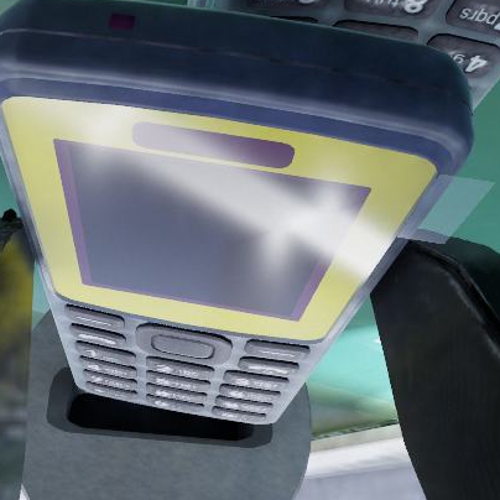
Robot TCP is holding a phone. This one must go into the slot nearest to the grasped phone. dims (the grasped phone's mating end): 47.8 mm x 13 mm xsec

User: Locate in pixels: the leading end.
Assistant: [176, 390]

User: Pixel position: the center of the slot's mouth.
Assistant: [161, 405]

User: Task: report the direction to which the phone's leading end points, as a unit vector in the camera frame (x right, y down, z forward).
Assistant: [-0.01, 0.51, 0.86]

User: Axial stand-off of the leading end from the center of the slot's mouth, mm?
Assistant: Hard to tell when looking along the axis: roughly 3 to 23 mm. A look from the side would help.

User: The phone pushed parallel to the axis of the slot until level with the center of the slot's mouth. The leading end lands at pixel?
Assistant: [168, 406]

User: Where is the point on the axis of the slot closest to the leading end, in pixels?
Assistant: [168, 389]

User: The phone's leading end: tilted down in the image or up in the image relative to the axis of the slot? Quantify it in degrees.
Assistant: Down, 0.4°

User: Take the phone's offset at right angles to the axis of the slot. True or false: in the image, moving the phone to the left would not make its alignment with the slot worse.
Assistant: True

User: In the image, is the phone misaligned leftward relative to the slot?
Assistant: No

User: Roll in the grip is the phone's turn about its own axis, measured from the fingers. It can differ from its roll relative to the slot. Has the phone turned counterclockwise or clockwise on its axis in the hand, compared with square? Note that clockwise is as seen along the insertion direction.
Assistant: Clockwise

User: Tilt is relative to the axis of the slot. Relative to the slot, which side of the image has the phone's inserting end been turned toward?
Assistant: Right

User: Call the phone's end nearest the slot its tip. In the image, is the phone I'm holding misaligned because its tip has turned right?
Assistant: Yes

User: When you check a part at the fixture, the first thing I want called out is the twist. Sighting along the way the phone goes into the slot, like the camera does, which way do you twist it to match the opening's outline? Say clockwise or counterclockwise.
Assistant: counterclockwise

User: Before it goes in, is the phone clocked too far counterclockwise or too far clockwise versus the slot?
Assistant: clockwise
